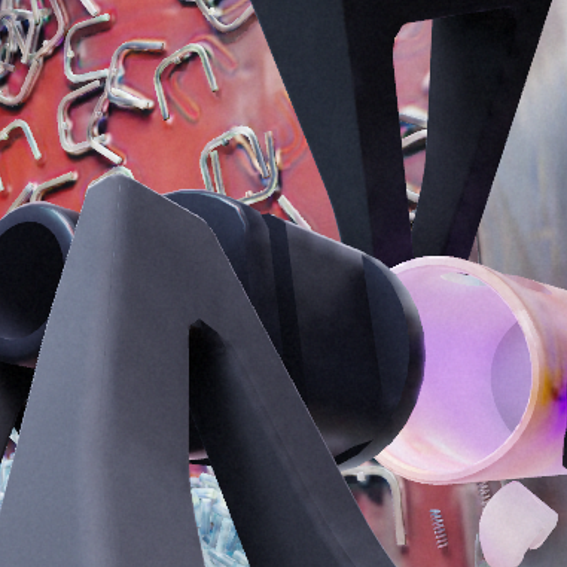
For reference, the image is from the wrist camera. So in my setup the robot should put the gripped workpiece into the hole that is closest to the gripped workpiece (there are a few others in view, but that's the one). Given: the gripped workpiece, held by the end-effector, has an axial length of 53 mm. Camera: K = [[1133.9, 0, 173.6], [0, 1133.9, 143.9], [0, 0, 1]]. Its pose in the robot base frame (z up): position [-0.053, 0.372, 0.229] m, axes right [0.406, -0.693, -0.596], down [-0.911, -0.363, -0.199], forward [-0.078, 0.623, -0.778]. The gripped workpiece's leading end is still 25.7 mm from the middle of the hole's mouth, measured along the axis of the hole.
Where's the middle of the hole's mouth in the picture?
x=430, y=367
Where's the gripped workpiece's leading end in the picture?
x=325, y=357
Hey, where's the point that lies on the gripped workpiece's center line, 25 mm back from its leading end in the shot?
x=205, y=327
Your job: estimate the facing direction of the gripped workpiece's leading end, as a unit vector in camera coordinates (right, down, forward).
[0.61, 0.27, 0.75]
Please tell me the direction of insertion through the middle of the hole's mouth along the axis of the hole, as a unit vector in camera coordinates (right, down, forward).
[0.60, 0.20, 0.78]
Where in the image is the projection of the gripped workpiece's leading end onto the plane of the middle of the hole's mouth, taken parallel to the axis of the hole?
x=415, y=367
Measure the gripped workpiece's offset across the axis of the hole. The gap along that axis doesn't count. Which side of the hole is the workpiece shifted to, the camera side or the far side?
The far side, 2 mm.
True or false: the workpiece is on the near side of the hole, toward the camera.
False
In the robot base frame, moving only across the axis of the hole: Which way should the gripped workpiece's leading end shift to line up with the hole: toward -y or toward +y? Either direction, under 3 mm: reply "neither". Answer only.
neither
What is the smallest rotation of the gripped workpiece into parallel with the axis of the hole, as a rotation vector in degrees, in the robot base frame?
[3, -3, 0]
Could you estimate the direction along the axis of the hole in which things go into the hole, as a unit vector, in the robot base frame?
[0.00, 0.00, -1.00]
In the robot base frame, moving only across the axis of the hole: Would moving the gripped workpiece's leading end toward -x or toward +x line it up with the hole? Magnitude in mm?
1 mm +x
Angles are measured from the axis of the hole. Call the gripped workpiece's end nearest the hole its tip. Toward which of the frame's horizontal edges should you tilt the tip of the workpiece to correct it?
Toward the top edge
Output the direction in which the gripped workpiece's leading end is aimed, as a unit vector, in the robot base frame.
[-0.06, -0.05, -1.00]
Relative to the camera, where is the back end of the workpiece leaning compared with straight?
Away from the camera
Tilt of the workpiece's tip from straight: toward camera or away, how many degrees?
Toward, 1.5°
